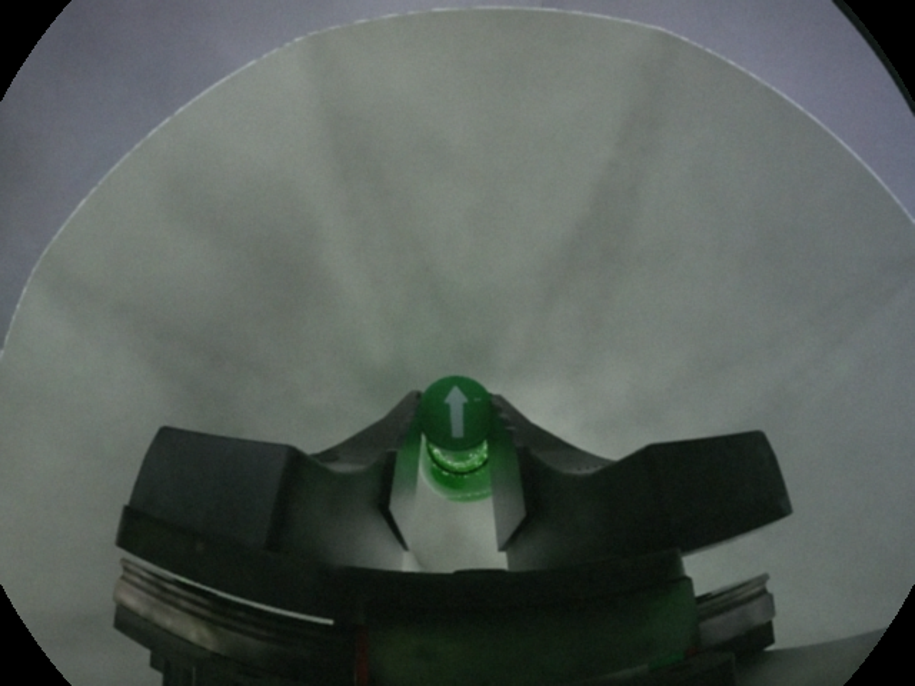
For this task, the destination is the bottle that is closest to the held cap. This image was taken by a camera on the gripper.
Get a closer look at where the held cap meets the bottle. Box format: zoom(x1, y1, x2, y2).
zoom(360, 340, 520, 500)
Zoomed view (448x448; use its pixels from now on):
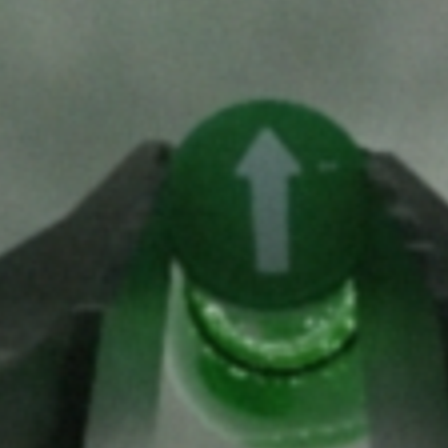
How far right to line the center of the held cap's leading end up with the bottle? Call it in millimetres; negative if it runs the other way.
1.0
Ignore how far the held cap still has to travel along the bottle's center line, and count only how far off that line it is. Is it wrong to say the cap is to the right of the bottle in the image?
Yes
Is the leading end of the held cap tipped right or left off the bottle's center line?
left
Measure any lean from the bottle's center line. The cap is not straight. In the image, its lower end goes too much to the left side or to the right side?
left
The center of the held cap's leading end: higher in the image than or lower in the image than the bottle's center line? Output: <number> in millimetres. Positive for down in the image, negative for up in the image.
-7.3
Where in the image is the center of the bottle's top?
(275, 270)
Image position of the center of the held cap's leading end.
(267, 218)
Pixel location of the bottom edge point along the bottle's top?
(275, 354)
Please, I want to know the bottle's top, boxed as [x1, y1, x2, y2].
[192, 188, 360, 353]
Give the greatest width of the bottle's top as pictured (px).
169 px
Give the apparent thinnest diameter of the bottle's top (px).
163 px
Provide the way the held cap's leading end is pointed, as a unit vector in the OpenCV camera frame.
[-0.03, 0.38, 0.92]
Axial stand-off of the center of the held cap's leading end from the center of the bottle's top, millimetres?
Unclear when looking along the axis: about 0 to 7 mm. A look from the side would help.
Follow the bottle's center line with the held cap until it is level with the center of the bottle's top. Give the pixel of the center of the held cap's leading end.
(268, 221)
